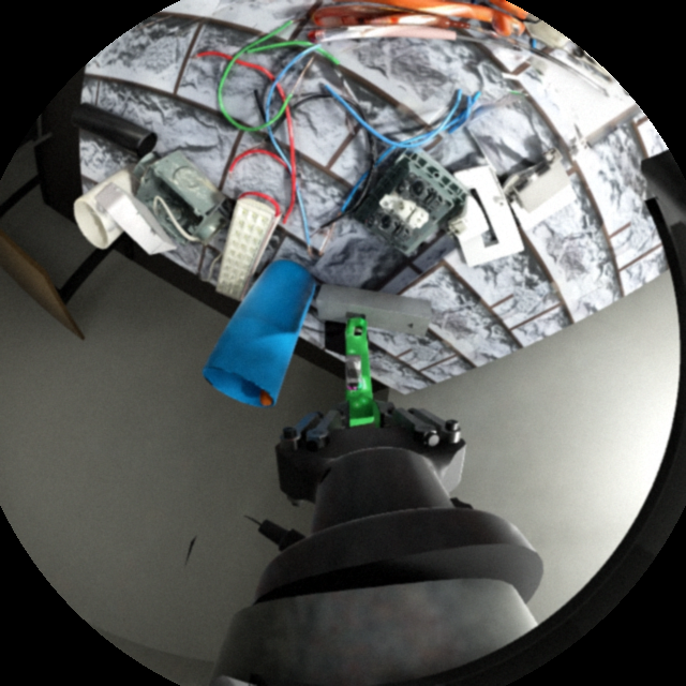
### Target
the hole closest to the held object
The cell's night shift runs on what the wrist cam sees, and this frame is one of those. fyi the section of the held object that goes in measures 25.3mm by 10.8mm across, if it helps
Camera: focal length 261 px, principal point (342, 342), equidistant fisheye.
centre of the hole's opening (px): (355, 316)
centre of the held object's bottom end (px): (356, 320)
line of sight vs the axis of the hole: 50°
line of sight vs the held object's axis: 35°
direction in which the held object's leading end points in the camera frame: [0.03, -0.64, 0.77]
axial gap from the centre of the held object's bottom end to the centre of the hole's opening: 4.5 mm
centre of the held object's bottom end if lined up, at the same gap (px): (354, 318)
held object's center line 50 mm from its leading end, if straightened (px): (348, 353)
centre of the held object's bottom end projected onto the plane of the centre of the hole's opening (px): (357, 317)
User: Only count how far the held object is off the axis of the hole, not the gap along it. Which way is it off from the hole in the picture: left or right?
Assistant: Right
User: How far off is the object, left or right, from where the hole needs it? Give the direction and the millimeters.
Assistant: 3.2 mm right
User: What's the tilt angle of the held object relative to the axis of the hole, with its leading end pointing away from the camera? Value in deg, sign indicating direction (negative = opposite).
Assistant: 16
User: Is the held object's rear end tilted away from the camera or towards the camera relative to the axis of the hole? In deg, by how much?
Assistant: towards, 16°
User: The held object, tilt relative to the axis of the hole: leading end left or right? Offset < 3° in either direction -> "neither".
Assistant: left
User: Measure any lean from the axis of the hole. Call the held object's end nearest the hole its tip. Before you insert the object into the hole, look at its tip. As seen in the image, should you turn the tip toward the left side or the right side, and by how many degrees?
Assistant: The right side, 8 degrees
